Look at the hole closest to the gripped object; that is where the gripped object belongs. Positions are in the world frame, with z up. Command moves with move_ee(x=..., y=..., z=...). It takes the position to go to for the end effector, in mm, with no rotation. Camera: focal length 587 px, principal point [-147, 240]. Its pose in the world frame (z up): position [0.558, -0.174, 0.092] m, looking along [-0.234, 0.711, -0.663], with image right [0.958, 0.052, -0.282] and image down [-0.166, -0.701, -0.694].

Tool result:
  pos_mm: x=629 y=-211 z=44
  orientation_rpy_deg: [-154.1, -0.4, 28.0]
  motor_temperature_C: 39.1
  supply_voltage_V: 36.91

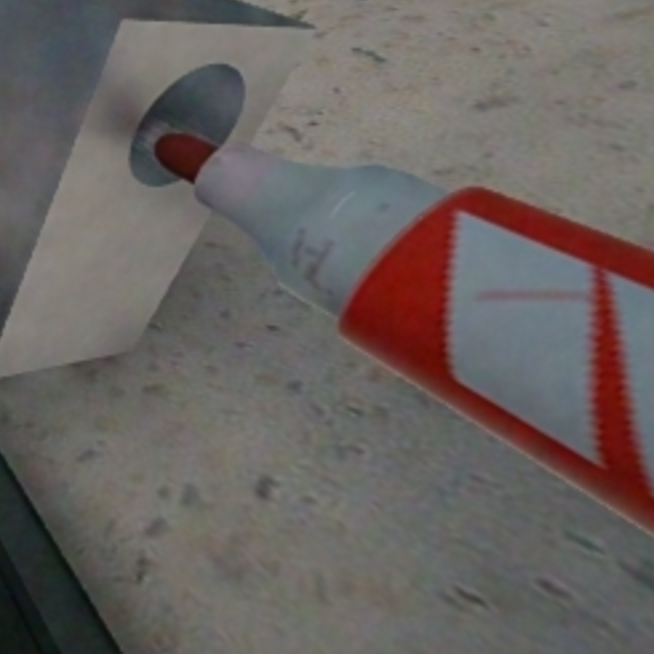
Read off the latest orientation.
[-154.1, -0.4, 28.0]
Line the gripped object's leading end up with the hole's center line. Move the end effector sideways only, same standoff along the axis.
move_ee(x=634, y=-209, z=42)
